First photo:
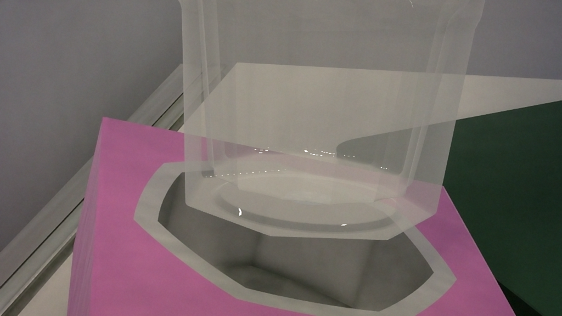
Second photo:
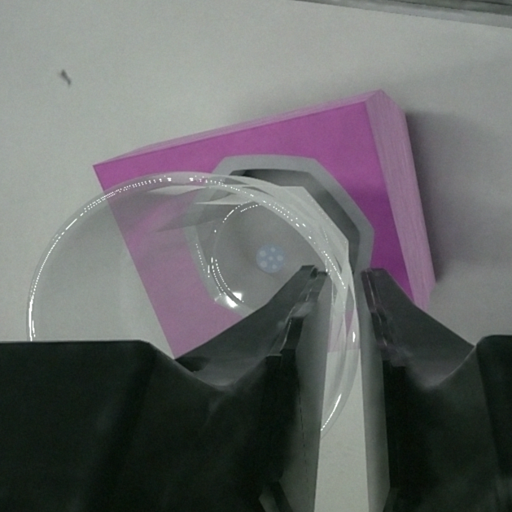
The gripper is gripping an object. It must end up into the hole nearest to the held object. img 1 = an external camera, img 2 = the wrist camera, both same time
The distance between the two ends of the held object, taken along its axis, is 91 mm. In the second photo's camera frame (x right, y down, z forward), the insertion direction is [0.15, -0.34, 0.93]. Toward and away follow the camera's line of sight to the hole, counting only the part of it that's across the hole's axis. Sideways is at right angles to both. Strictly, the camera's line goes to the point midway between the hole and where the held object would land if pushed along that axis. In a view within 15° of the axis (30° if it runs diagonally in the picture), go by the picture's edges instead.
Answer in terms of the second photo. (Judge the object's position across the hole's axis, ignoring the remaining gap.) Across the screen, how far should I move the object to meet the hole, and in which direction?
0.9 mm to the left

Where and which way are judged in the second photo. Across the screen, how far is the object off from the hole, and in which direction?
0.9 mm to the right

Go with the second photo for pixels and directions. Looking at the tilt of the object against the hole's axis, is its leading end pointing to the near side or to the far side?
Far side

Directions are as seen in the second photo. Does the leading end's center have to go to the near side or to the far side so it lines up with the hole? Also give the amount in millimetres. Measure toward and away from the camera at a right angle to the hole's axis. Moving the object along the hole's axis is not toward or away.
0.4 mm to the near side
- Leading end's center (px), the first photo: [307, 202]
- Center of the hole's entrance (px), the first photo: [295, 232]
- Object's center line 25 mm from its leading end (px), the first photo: [316, 109]
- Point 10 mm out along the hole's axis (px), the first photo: [305, 198]
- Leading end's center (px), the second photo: [271, 257]
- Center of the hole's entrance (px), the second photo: [277, 247]
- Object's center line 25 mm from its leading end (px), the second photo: [256, 272]
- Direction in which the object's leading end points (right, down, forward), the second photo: [0.01, -0.16, 0.99]
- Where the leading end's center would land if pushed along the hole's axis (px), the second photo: [278, 249]
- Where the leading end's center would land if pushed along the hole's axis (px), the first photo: [298, 232]
